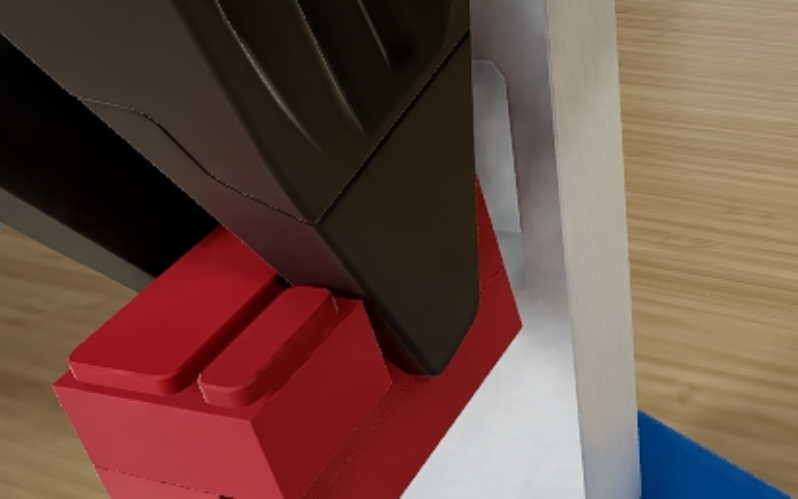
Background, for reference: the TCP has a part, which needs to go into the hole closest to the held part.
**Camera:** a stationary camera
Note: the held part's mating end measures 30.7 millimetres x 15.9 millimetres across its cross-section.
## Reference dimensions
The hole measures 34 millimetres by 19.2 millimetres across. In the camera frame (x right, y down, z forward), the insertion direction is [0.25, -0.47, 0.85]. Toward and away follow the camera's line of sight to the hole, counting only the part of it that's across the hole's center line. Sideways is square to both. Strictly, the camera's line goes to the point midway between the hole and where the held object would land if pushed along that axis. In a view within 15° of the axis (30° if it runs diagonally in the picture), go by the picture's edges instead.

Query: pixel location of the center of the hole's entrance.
[444, 176]
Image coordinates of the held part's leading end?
[436, 219]
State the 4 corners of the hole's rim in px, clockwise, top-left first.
[356, 55], [503, 60], [527, 289], [394, 278]
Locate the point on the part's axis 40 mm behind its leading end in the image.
[225, 450]
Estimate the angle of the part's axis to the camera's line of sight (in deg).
48°
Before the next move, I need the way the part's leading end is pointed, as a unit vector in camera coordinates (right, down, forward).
[0.44, -0.48, 0.76]
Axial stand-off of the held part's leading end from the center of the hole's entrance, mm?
11 mm
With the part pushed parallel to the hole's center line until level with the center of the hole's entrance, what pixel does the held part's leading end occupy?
[463, 175]
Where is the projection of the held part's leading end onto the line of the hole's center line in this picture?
[417, 221]
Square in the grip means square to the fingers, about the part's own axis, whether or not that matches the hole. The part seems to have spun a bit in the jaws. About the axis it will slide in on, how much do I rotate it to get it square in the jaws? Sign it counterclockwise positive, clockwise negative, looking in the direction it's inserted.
2°
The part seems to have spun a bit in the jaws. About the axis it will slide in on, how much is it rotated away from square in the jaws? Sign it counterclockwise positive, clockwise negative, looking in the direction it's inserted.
-2°
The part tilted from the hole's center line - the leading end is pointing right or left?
right
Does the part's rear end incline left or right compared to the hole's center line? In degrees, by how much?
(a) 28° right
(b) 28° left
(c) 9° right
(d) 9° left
d
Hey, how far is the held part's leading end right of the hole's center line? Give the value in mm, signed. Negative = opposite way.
+2
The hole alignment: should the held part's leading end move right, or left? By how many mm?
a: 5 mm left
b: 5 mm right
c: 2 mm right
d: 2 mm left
d
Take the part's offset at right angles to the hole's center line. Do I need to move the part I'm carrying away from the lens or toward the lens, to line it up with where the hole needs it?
I need to move it away from the lens.
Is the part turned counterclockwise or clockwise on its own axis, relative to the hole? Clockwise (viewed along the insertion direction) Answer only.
counterclockwise
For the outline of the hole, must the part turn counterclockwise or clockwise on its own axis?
clockwise
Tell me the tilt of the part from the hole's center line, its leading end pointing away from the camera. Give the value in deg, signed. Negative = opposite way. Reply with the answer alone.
-8
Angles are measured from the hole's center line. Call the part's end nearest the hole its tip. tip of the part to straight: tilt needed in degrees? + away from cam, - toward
+8°
